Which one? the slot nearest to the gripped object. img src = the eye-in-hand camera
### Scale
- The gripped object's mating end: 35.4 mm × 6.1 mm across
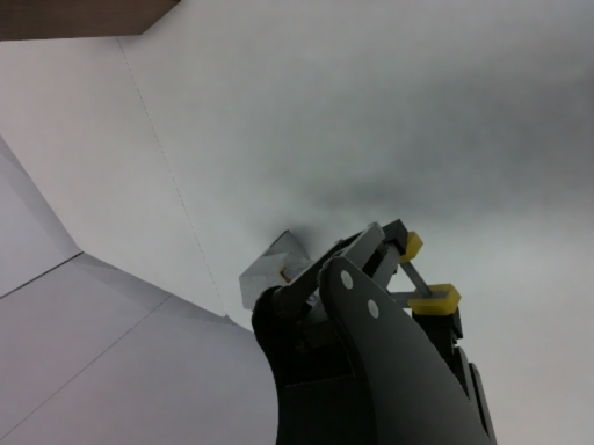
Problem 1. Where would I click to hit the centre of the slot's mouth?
(295, 287)
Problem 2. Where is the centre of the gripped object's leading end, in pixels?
(295, 287)
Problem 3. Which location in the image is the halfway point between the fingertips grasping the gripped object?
(410, 272)
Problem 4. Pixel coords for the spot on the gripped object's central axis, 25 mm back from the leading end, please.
(312, 285)
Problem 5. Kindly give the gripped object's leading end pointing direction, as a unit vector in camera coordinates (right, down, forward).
[-0.48, 0.25, 0.84]
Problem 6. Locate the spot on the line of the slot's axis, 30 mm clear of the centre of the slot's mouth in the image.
(317, 288)
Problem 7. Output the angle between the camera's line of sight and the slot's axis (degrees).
31
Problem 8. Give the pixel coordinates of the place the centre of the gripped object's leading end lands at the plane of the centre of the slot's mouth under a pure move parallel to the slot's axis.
(293, 287)
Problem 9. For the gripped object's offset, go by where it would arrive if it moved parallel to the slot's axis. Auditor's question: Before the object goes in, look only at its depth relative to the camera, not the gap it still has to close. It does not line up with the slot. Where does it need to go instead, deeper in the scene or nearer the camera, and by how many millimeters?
Deeper in the scene, 2 mm
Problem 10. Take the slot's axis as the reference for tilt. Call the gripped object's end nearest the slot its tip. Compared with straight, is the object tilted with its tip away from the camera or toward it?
It's tilted with its tip away from the camera.
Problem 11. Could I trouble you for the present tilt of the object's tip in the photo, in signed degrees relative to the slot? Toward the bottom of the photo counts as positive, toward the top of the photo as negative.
+4°
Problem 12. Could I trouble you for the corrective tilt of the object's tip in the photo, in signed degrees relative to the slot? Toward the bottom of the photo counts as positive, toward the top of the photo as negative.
-4°
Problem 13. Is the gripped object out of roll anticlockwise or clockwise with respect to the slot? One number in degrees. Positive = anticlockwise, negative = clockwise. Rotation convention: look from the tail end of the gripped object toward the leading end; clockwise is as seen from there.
0
